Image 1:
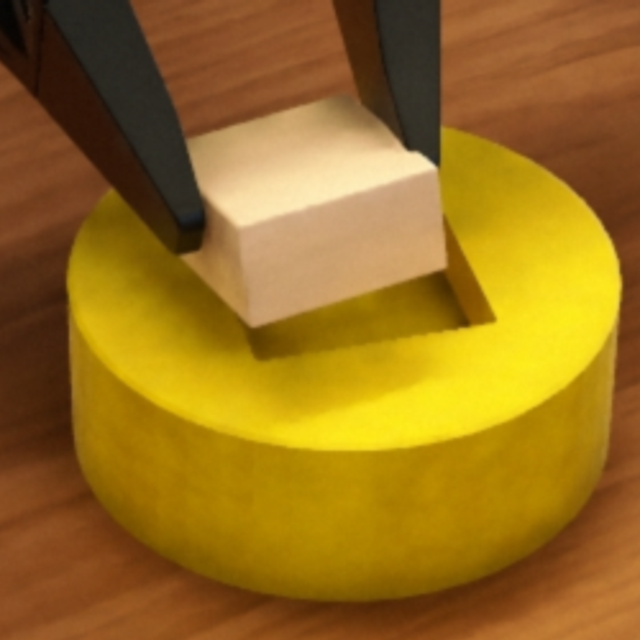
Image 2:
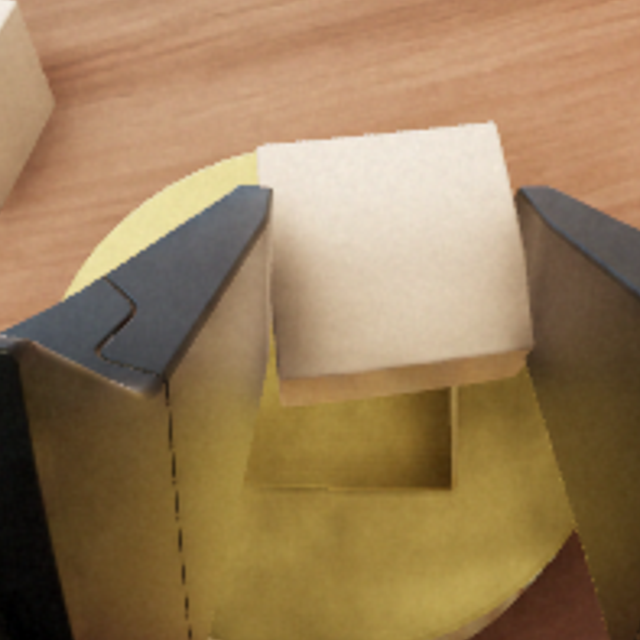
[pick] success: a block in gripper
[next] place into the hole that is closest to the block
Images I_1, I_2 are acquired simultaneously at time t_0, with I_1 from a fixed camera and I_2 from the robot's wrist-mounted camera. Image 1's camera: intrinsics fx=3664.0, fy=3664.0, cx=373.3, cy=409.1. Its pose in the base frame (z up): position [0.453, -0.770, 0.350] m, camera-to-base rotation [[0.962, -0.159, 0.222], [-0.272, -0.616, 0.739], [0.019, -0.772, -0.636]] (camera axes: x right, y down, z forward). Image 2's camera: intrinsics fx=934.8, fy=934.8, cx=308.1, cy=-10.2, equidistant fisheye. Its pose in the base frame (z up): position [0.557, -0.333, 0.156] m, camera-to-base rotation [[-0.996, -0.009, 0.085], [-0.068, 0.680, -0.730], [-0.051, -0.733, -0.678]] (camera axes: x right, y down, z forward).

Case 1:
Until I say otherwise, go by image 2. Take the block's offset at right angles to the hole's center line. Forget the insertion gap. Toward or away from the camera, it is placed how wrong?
Too far away from the camera

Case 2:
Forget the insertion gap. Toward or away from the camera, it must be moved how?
Toward the camera

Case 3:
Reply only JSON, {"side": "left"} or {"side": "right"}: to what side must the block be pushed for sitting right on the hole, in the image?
{"side": "left"}

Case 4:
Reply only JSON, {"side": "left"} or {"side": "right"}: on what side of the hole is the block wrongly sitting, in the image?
{"side": "right"}

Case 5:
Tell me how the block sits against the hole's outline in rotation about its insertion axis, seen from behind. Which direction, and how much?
Counterclockwise, 9 degrees

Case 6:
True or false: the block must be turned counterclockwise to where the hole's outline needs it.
False

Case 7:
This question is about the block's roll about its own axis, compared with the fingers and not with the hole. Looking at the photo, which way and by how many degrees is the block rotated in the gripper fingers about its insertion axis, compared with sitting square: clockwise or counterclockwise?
counterclockwise, 7°

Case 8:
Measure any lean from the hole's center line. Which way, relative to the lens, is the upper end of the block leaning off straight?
Toward the lens

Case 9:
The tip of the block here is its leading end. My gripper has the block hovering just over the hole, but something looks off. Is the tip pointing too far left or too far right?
Too far left.

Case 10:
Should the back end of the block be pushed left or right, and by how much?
Left, 3°
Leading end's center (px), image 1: (307, 258)
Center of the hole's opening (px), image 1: (344, 269)
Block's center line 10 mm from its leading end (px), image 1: (298, 192)
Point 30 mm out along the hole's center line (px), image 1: (347, 89)
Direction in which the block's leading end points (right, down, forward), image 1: [0.10, 0.86, 0.50]
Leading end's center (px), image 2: (384, 287)
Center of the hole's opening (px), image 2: (324, 368)
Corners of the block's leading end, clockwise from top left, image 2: (260, 197), (475, 174), (516, 378), (280, 408)
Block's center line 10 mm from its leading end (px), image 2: (391, 260)
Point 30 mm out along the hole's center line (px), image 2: (313, 250)
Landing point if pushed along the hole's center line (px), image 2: (383, 318)
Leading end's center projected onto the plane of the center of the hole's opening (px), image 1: (306, 310)
